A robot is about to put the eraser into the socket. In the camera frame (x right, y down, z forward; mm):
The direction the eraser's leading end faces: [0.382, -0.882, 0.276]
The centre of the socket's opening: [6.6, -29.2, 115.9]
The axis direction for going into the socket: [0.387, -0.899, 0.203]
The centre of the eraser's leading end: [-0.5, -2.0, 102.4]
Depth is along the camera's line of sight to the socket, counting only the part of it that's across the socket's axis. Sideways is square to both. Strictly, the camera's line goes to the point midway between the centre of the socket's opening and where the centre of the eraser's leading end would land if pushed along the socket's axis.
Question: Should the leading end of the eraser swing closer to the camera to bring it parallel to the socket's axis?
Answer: Yes

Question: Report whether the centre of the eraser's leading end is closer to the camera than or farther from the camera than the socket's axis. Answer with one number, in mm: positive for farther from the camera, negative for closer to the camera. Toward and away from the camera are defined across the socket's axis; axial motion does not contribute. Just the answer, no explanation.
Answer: -7.7

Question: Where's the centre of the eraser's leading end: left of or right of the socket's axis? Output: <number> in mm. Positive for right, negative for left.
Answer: 4.0
